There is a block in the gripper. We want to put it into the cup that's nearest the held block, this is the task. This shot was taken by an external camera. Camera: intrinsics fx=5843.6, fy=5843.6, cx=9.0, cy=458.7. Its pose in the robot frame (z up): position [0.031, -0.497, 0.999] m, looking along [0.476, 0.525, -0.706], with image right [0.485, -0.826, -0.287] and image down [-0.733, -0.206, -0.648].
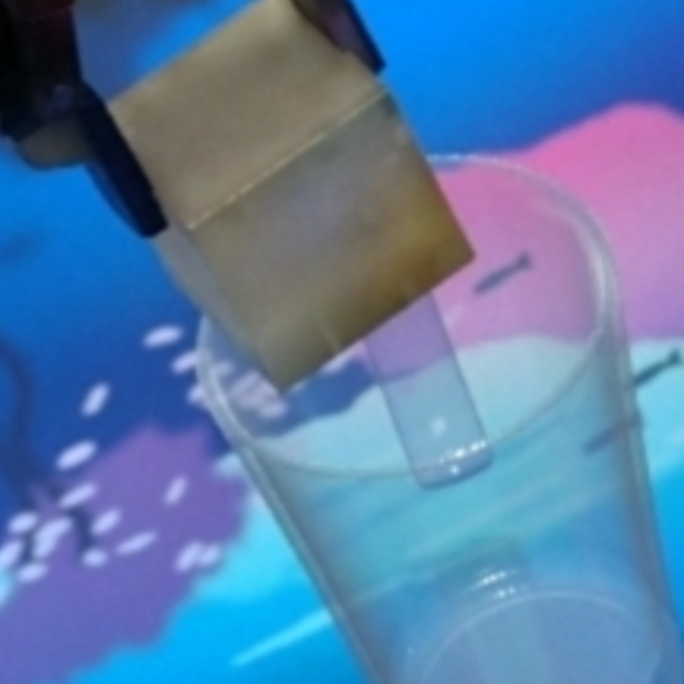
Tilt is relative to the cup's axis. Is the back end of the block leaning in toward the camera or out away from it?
away
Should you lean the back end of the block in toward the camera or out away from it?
toward
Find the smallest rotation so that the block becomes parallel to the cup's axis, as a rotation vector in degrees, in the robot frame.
[8, 0, 0]
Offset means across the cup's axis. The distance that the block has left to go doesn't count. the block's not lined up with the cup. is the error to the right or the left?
to the left
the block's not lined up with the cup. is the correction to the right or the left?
to the right
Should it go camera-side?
Yes.
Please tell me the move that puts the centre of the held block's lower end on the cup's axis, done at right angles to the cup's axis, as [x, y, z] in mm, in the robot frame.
[2.5, -14.8, 0.0]
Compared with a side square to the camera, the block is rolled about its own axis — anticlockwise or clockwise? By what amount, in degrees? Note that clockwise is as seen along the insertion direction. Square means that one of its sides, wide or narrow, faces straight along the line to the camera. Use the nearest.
anticlockwise, 11°
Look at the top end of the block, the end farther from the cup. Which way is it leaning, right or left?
Left
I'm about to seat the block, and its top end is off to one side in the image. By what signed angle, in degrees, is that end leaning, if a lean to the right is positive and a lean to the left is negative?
-6°
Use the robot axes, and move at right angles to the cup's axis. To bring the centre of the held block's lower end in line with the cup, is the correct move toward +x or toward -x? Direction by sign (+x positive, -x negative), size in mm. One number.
2.5
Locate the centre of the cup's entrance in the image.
[403, 311]
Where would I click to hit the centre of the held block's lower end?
[324, 272]
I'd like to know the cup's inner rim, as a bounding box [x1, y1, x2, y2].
[206, 161, 604, 466]
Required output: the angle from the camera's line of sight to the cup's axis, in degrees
45°
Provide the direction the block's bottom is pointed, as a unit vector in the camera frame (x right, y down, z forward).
[0.40, 0.67, 0.62]
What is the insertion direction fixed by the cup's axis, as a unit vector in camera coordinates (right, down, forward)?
[0.29, 0.65, 0.71]
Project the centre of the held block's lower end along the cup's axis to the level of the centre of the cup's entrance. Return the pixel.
[337, 306]
